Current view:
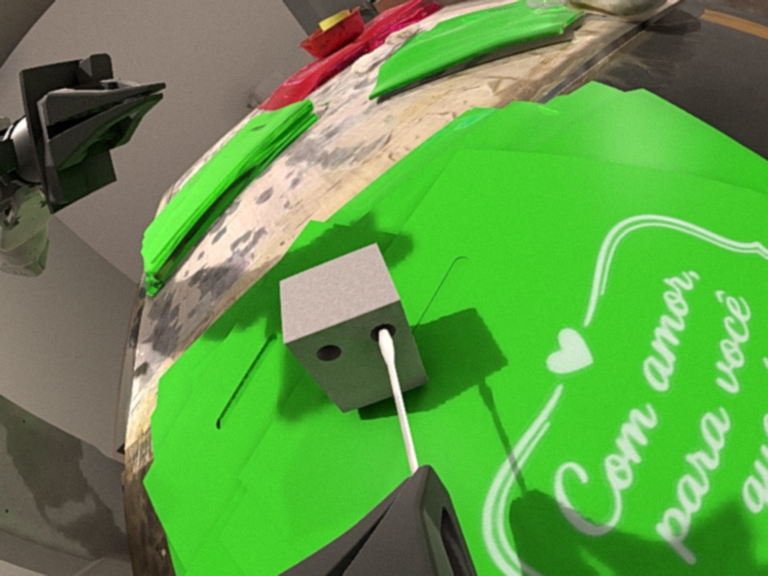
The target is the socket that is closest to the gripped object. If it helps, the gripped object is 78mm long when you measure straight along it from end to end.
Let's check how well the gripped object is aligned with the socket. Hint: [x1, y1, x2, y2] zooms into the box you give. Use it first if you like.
[320, 280, 450, 410]
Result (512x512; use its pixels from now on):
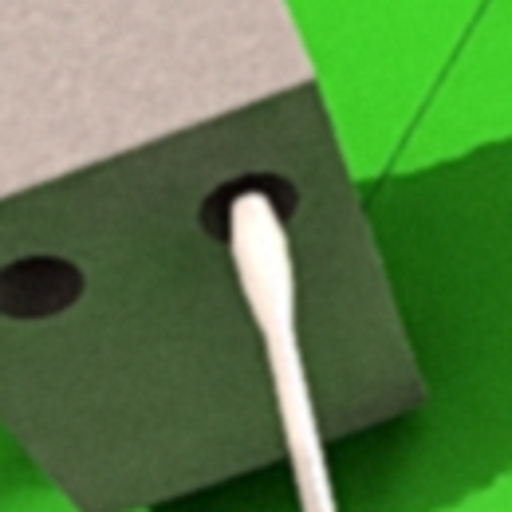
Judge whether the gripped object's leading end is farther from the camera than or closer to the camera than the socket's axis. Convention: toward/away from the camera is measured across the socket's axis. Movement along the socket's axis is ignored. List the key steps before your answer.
Leading end at (248, 196), socket at (248, 208)
Gap along the axis ≈ 1.7 mm
Pushed straight in, it lands at (243, 183)
Its miss has a component of 25.6 px closer to the camera
Scale that way ≈ 6.6 px/mm
Offset = 25.6 / 6.6 = 3.9 mm
Answer: Closer
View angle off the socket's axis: 51 deg
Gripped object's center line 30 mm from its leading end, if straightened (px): (339, 459)
